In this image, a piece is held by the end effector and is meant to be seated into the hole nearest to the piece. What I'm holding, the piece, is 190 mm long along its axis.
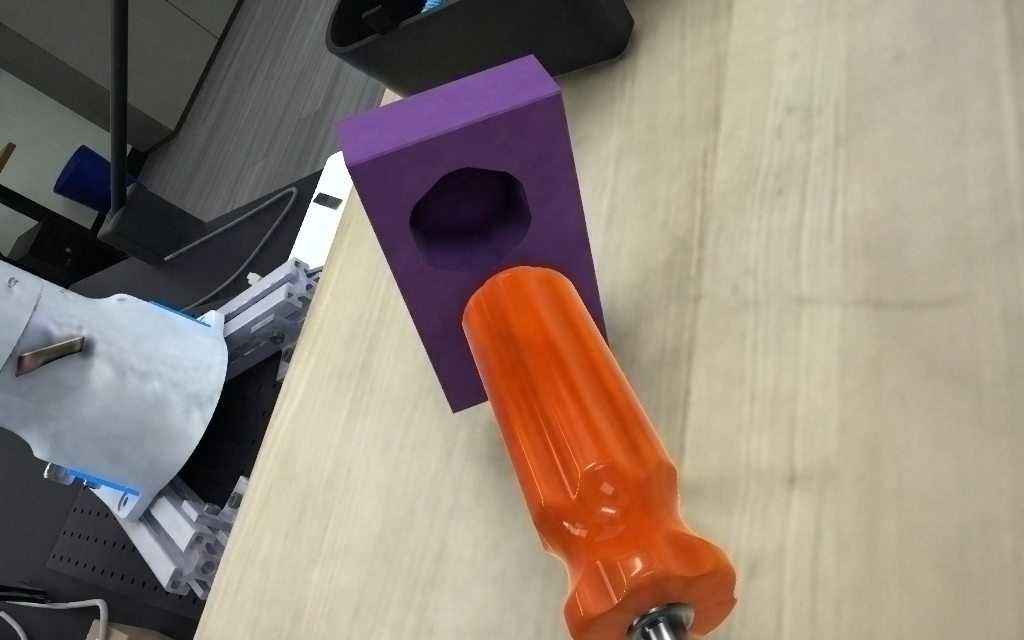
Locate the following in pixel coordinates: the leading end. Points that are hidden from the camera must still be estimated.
(516, 306)
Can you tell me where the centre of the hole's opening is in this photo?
(471, 222)
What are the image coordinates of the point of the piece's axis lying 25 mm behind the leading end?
(547, 374)
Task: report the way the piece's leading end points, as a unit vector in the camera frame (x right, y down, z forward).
[-0.27, -0.62, 0.74]
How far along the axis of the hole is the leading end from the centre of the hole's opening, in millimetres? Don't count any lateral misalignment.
24.4 mm
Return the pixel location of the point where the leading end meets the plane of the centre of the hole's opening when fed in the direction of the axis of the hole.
(490, 250)
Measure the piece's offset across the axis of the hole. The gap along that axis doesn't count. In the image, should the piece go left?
Yes
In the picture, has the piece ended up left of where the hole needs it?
No
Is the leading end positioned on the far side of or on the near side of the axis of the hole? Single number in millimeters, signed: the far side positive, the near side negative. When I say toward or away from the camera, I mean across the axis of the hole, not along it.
10.8
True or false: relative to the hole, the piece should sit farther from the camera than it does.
False
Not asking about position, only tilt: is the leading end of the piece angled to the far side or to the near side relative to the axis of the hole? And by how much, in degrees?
1 degree to the far side
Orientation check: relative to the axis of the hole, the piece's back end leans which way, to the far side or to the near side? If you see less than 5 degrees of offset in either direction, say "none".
none
